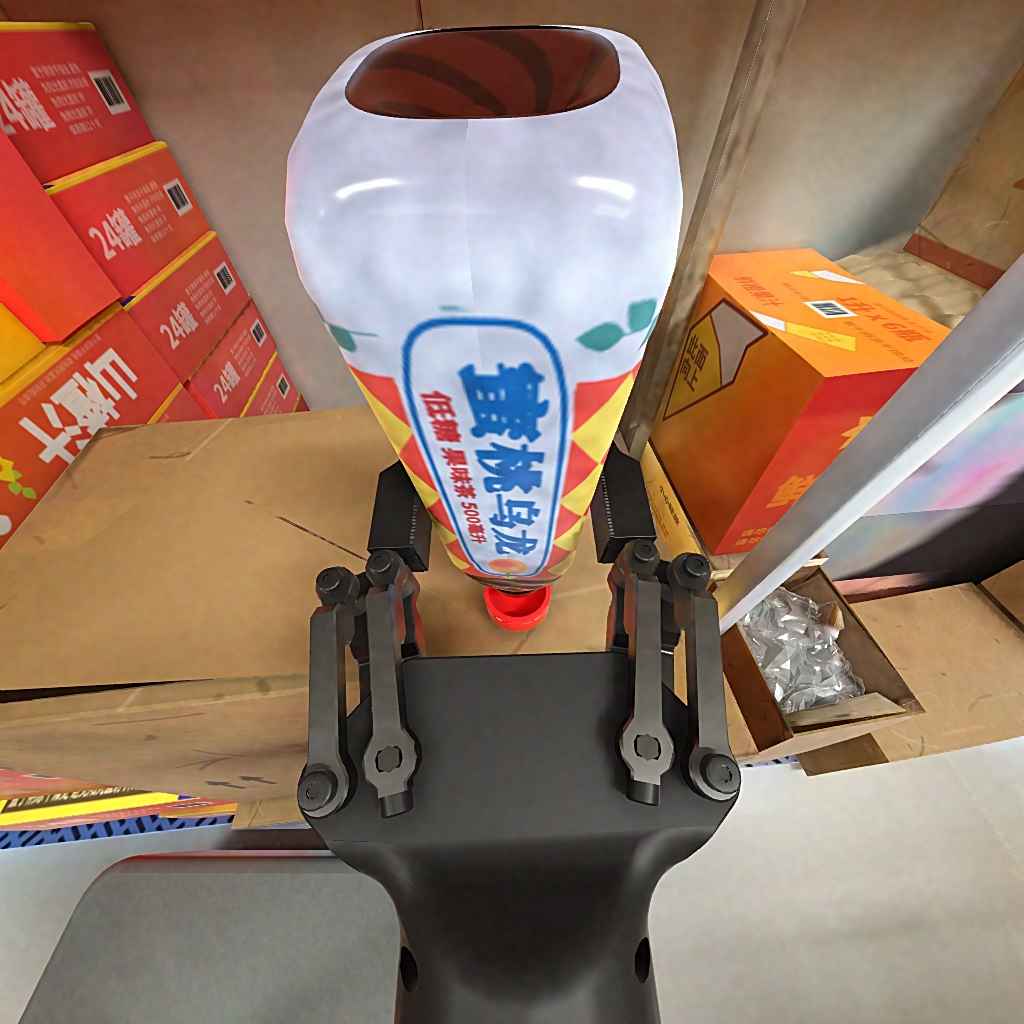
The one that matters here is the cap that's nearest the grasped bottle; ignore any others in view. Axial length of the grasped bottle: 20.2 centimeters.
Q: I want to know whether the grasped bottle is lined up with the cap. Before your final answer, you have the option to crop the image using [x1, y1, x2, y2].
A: [360, 350, 660, 650]
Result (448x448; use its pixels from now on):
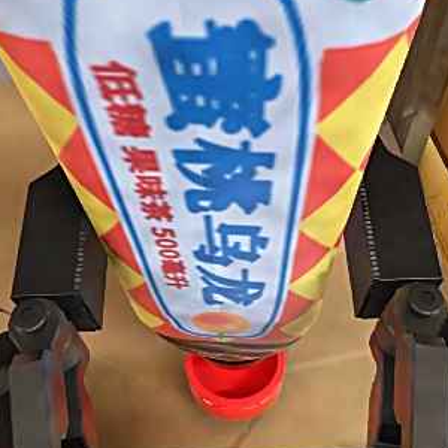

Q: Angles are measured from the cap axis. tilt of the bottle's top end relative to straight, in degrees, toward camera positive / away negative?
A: +10°

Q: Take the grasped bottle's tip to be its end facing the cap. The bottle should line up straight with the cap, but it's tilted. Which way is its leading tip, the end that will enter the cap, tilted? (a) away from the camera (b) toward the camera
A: a

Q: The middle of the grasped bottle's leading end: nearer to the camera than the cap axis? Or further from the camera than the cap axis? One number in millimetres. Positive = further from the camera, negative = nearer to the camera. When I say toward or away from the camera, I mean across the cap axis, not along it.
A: 8.6

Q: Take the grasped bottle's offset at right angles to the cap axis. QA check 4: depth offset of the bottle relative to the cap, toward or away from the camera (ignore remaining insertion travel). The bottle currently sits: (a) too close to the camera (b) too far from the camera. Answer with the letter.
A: b

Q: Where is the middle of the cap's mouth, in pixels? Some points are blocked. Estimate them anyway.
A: [235, 358]

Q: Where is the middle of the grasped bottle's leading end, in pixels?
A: [234, 328]

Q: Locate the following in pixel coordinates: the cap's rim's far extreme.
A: [233, 320]

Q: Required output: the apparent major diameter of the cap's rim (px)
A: 87 px

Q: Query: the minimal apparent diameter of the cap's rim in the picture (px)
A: 78 px

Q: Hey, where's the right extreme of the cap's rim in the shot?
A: [278, 356]

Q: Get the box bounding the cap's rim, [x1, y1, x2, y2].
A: [191, 321, 278, 398]

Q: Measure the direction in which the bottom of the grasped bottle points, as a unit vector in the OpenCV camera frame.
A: [0.03, 0.47, 0.88]

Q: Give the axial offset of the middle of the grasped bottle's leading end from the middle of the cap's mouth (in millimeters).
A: 8.5 mm

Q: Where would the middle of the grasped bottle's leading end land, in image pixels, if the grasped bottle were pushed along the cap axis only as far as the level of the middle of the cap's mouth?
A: [235, 338]
